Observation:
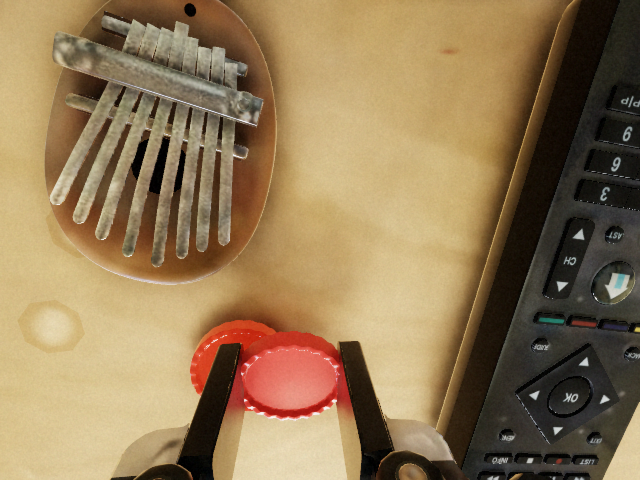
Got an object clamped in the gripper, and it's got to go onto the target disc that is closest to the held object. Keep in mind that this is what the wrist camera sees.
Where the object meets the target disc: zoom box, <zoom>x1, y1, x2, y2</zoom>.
<zoom>80, 130, 430, 480</zoom>
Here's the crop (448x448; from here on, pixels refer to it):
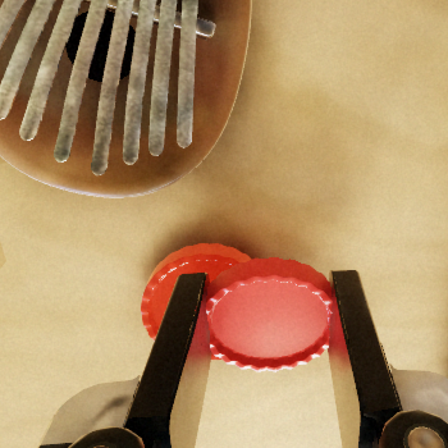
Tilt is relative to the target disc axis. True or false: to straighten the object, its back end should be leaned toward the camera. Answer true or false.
true
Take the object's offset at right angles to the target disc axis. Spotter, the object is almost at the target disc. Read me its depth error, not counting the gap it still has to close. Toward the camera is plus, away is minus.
+6.8 mm
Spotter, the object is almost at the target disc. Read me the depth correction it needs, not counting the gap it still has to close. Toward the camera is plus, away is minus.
-6.8 mm
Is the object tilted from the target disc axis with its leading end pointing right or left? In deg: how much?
2.2° right
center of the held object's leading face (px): (270, 306)
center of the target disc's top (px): (205, 310)
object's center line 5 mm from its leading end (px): (270, 324)
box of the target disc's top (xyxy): [139, 254, 268, 362]
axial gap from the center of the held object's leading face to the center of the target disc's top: 7.4 mm
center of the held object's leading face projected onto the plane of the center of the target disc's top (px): (269, 287)
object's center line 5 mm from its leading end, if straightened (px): (271, 320)
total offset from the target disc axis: 17.1 mm
